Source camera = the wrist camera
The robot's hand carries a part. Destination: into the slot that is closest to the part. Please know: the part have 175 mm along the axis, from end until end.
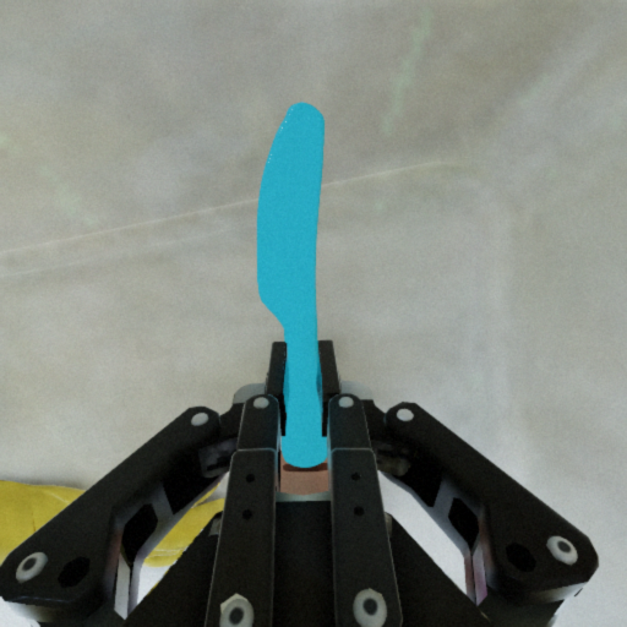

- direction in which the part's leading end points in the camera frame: [0.01, 0.87, 0.50]
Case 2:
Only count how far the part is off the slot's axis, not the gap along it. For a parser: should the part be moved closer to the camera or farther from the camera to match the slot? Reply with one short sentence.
It should be moved farther from the camera.
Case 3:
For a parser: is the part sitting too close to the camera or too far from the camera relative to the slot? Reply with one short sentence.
It is too close to the camera.
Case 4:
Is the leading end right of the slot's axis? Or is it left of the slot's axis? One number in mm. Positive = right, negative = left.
-0.5
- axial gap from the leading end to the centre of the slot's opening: 4.7 mm
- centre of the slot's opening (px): (306, 467)
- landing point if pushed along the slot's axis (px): (305, 471)
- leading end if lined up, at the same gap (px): (306, 460)
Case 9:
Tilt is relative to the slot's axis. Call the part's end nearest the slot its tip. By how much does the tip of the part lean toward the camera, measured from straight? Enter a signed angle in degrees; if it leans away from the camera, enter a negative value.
-14°
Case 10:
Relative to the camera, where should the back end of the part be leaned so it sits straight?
Away from the camera
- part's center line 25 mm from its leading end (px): (304, 434)
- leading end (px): (305, 464)
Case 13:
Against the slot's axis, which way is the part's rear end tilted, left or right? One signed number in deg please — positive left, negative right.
0
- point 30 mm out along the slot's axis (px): (305, 422)
